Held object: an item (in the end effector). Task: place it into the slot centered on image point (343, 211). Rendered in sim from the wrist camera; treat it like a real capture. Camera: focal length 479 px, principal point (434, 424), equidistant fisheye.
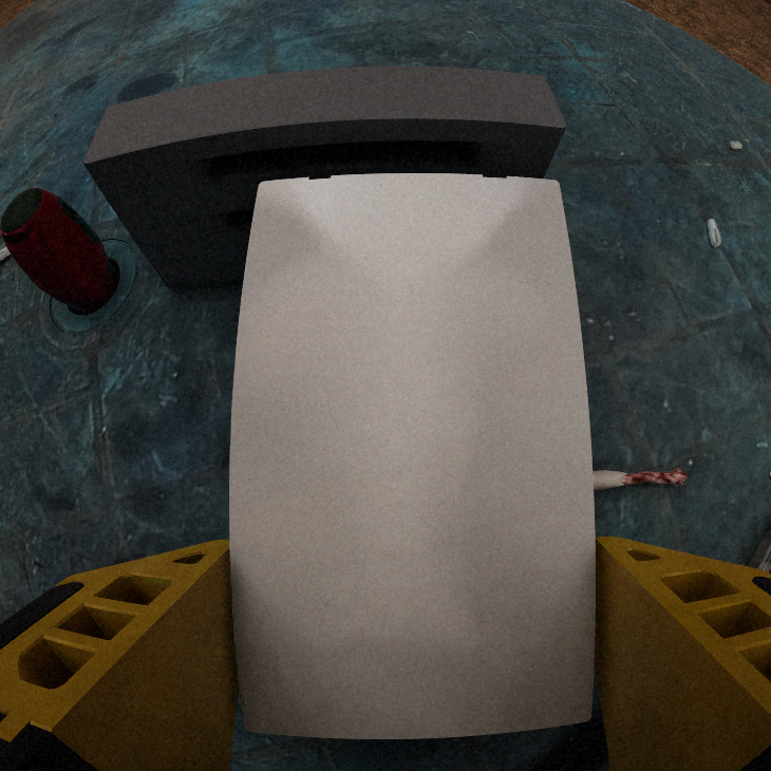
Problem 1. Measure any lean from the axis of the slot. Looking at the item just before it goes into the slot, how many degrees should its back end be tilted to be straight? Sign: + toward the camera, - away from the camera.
+4°
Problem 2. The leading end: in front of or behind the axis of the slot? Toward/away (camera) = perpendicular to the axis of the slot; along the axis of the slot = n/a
in front
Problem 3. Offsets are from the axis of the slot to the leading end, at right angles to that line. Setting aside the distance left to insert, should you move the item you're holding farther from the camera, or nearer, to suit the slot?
Farther
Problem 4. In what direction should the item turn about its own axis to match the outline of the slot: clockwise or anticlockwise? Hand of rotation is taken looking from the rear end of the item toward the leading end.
clockwise
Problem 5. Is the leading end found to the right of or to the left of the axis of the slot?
right
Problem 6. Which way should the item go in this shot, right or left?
It should go left.
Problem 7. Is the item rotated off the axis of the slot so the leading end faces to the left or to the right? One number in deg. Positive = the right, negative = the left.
4
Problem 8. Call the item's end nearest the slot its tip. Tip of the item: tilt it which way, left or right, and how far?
4° to the left
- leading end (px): (408, 180)
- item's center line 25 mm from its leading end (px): (408, 269)
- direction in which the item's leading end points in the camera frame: [-0.03, -0.99, 0.17]
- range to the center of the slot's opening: 14.6 cm
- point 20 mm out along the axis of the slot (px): (344, 266)
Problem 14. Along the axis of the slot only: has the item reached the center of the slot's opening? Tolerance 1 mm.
no
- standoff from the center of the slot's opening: 12.7 mm
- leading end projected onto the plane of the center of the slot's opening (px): (404, 146)
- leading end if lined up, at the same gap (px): (344, 245)
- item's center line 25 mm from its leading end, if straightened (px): (417, 265)
